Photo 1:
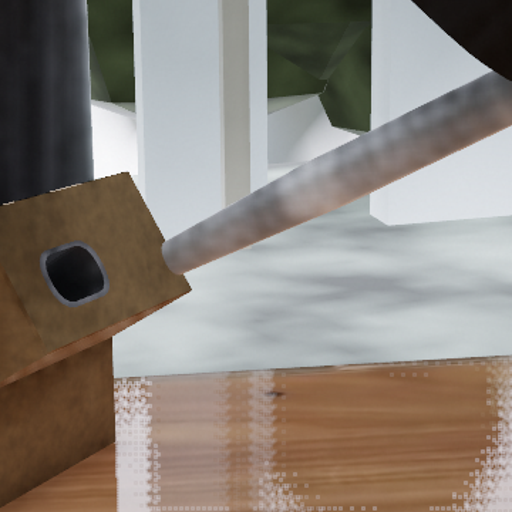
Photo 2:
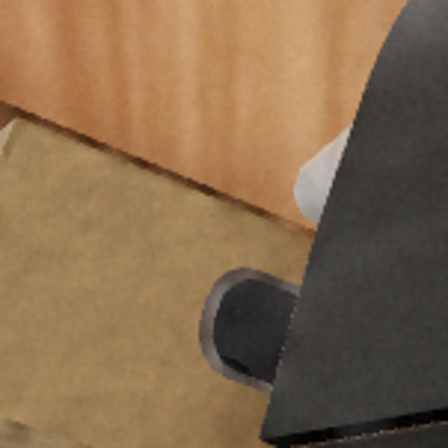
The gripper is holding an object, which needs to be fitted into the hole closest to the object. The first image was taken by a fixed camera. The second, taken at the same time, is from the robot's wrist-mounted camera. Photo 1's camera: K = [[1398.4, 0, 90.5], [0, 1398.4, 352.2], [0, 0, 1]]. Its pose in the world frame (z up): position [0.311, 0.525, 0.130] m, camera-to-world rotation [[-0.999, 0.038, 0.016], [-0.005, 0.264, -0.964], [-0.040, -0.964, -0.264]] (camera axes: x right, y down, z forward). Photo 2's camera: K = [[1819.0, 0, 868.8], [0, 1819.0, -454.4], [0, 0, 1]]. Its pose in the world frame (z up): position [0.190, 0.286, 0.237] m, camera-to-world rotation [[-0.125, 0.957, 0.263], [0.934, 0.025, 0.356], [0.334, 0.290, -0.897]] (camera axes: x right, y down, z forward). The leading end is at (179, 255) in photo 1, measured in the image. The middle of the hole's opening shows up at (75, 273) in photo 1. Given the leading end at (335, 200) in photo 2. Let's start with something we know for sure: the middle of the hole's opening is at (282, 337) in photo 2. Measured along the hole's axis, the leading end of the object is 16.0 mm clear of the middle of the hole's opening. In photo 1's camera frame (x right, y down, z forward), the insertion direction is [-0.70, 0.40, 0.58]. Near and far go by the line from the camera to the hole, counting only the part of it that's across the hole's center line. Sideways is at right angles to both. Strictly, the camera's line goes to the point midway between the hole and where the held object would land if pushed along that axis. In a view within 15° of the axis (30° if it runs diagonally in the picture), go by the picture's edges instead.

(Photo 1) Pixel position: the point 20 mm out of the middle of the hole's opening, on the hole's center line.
(163, 217)
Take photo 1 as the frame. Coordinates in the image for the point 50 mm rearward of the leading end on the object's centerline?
(443, 127)
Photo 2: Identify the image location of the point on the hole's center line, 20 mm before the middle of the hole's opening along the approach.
(397, 267)
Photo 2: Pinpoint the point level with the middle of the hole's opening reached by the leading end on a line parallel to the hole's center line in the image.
(247, 258)
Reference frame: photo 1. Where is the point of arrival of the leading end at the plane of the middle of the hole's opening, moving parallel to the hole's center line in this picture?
(109, 297)
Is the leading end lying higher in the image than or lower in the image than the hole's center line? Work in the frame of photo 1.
lower
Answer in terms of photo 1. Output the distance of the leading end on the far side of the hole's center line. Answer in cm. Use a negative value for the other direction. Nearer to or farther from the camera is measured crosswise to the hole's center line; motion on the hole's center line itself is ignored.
0.51
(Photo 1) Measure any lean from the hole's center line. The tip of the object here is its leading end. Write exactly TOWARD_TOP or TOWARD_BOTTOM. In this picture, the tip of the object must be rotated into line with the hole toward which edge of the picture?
TOWARD_BOTTOM
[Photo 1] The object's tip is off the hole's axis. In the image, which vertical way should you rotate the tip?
Down
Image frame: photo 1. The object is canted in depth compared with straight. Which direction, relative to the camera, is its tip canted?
Away from the camera
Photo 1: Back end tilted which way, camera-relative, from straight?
Toward the camera.
